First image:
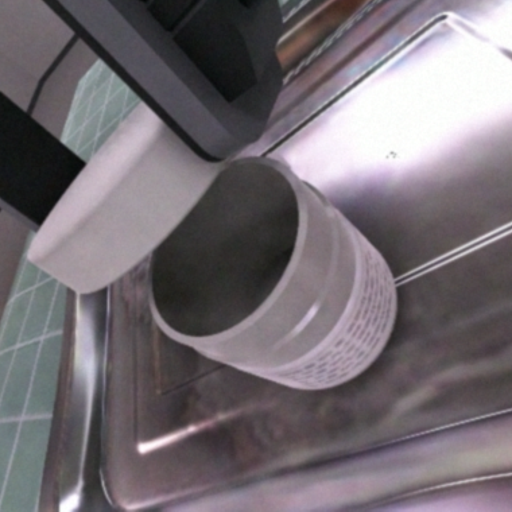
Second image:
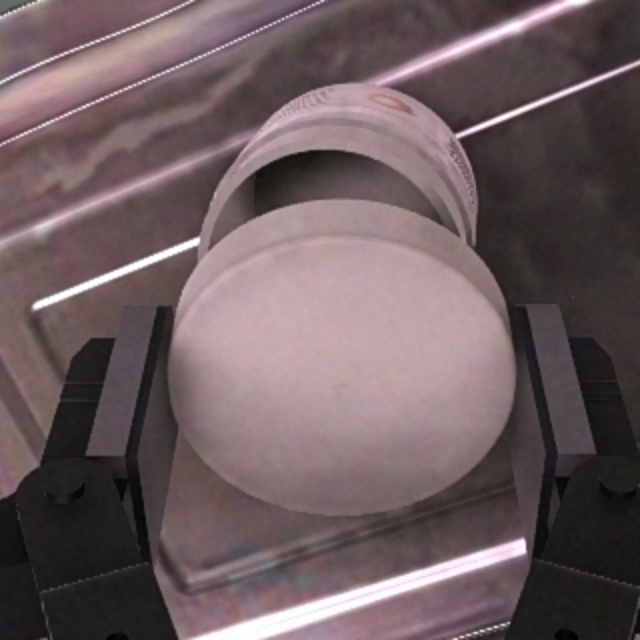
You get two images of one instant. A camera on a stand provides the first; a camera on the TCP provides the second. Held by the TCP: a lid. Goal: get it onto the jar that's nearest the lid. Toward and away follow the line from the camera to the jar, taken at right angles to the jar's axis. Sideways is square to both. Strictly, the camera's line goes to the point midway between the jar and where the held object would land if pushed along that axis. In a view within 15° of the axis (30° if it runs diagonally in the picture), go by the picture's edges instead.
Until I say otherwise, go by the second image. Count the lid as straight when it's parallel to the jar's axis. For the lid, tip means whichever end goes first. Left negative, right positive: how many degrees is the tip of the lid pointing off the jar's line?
-10°
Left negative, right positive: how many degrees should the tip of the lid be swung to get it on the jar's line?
10°
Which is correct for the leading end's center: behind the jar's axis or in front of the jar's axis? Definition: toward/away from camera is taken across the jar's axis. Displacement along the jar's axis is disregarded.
Behind
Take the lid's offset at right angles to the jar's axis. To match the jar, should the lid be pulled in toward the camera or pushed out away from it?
Pulled in
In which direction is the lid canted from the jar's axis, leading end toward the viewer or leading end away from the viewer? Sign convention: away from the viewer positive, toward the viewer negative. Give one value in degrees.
-11
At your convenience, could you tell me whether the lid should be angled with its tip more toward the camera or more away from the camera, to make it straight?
Away
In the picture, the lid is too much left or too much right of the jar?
Too much right
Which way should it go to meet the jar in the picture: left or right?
Left
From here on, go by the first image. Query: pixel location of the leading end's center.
[153, 188]
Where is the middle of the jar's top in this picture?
[214, 243]
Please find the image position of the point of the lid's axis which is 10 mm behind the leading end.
[116, 156]
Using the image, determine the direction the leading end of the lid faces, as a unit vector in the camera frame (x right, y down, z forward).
[0.70, 0.59, 0.40]
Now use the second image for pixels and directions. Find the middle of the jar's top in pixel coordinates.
[330, 272]
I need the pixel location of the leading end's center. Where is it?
[342, 346]
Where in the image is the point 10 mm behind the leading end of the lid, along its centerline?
[342, 384]
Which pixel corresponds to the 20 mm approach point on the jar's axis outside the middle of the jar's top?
[313, 314]
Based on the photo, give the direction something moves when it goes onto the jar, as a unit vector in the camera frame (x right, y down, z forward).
[0.10, -0.40, 0.91]
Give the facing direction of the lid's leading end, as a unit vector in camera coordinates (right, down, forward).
[-0.01, -0.60, 0.80]
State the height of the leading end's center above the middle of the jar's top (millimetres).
17
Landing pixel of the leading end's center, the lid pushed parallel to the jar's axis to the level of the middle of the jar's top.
[354, 308]
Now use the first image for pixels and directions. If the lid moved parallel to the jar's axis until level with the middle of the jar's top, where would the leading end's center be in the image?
[205, 223]
